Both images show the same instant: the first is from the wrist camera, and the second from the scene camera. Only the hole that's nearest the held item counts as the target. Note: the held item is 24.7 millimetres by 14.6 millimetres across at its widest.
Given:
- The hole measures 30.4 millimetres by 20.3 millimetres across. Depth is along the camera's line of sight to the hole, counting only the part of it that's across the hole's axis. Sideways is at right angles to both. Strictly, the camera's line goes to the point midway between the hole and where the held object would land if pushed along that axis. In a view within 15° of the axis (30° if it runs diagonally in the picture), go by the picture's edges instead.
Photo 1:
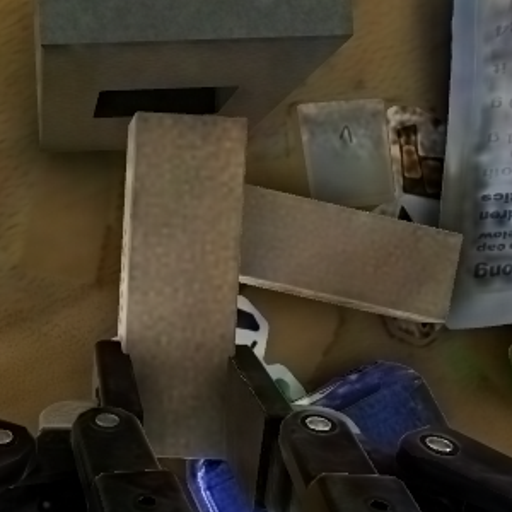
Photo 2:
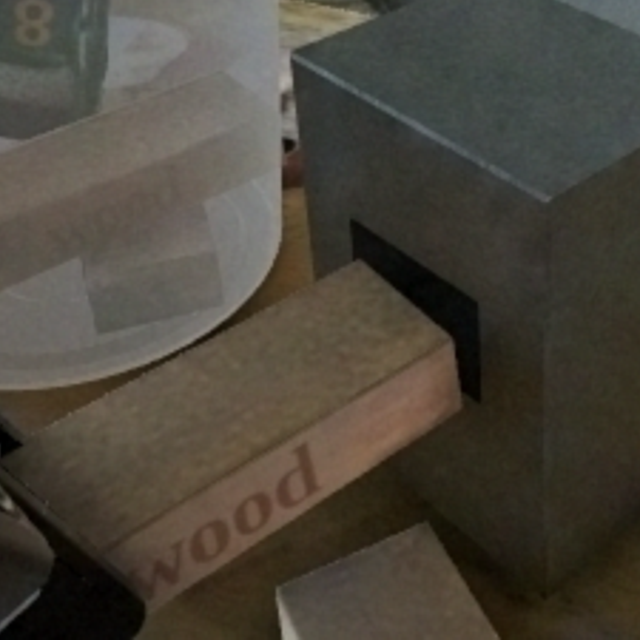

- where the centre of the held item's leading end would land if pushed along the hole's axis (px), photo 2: [434, 316]
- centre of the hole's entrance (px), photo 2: [413, 308]
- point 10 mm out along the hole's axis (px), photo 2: [363, 339]
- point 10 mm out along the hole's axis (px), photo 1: [164, 146]
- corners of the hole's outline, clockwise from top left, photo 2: [349, 215], [478, 302], [481, 405], [357, 314]
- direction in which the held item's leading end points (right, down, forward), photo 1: [0.05, -1.00, -0.04]
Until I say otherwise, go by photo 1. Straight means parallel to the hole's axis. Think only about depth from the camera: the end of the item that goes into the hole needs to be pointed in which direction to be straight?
Away from the camera
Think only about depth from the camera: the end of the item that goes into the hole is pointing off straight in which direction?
Toward the camera
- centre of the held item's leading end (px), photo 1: [186, 120]
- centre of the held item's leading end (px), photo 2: [410, 331]
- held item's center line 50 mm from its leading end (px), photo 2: [91, 520]
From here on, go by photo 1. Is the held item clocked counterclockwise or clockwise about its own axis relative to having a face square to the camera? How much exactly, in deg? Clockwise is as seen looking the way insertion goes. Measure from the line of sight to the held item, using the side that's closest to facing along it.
clockwise, 10 deg
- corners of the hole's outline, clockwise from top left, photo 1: [99, 90], [240, 85], [217, 113], [92, 118]
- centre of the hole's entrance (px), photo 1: [162, 103]
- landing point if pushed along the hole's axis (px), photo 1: [184, 100]
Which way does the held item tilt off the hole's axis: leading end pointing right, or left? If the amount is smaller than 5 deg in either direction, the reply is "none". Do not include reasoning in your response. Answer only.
right
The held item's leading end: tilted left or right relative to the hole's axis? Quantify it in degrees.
right, 6 deg
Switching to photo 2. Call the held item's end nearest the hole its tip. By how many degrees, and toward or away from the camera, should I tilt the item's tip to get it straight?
7 degrees, away from the camera.
